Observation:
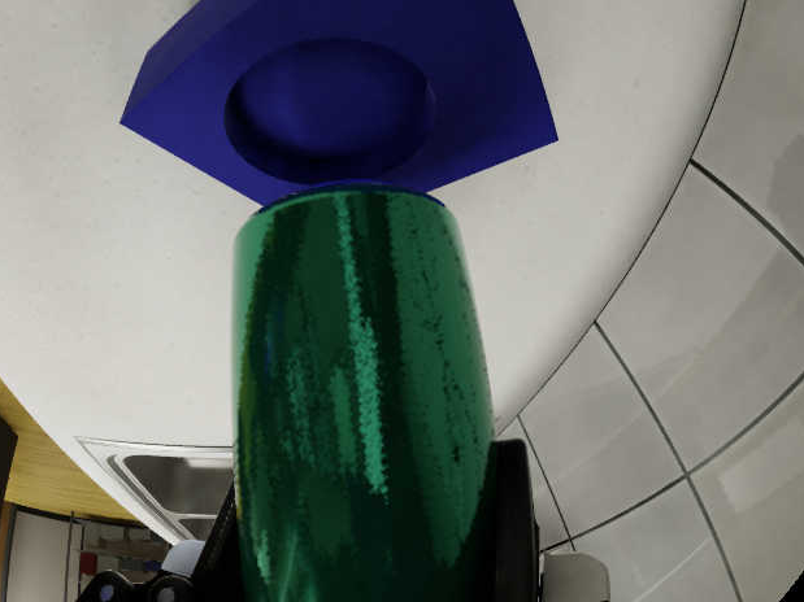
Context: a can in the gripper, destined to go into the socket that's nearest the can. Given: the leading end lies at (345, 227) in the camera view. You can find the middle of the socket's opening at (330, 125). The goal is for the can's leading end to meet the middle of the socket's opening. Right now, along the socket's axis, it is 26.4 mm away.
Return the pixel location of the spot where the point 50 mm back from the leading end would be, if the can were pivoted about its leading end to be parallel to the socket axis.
(360, 428)
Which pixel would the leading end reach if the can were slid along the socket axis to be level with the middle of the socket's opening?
(338, 149)
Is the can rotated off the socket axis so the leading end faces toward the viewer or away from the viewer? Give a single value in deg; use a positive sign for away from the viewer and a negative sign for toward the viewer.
-2
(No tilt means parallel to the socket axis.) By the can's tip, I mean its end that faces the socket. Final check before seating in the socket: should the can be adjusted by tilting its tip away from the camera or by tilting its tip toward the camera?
It should be adjusted by tilting its tip 2° away from the camera.
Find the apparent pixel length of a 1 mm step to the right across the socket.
3.7
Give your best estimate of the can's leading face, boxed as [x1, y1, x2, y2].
[252, 175, 436, 262]
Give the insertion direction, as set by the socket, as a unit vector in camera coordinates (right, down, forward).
[-0.05, -0.88, 0.48]
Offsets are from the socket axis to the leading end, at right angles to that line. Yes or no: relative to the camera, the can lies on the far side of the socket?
Yes
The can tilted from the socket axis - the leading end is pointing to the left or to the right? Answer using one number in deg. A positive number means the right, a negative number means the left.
-1
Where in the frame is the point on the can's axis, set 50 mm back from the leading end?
(363, 427)
